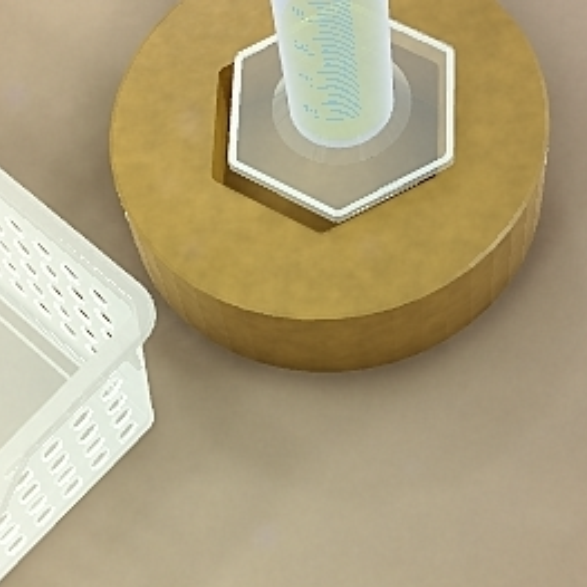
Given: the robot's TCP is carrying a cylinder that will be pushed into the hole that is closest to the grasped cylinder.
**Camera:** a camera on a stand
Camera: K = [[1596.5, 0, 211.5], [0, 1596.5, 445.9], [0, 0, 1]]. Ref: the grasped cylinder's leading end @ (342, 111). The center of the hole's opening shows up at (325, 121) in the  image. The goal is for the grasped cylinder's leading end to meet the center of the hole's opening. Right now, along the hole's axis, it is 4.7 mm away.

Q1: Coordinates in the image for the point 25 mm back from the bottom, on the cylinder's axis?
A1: (336, 64)
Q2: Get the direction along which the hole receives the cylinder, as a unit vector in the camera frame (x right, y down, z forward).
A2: [0.13, 0.37, 0.92]
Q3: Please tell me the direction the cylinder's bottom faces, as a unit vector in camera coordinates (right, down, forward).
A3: [0.14, 0.36, 0.92]
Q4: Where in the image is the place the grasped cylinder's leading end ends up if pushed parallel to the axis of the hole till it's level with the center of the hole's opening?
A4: (343, 120)
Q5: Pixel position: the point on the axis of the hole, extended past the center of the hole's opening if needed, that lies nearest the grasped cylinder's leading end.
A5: (324, 112)
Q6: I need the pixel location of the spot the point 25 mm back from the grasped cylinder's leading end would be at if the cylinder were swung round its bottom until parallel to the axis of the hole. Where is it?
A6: (337, 63)
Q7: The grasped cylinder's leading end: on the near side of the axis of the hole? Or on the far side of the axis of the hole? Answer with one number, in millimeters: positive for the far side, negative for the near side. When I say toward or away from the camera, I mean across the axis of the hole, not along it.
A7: -0.5
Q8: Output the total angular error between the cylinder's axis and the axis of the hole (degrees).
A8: 1
